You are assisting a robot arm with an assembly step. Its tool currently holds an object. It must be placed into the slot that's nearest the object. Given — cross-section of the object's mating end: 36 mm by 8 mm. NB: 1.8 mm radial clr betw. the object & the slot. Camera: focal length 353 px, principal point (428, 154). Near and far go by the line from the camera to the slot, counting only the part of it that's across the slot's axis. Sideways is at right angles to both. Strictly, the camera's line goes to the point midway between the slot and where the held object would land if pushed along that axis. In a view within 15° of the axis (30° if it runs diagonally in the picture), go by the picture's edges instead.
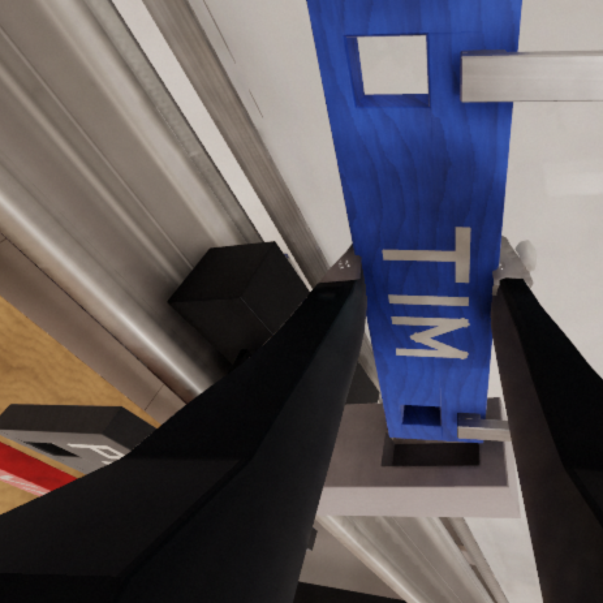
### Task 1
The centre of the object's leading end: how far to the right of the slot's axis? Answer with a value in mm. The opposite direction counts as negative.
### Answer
5.6
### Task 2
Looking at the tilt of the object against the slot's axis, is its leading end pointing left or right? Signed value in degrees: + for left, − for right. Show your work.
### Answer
Leading end at (436, 428)
50 mm back along its center line: (432, 352)
If it were straight, that would be at (398, 360)
The difference has a component of 33.3 px right
At about 3.33 px/mm, that's 33.3 / 3.33 = 10.0 mm
Its back end leans asin(10.0 / 50) = 12° that way, so its leading end points left
So: 12
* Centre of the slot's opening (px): (429, 447)
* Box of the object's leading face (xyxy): [389, 414, 483, 443]
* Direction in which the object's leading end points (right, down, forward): [0.04, 0.87, 0.49]
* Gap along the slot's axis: 9.3 mm
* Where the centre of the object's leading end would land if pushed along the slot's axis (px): (441, 438)
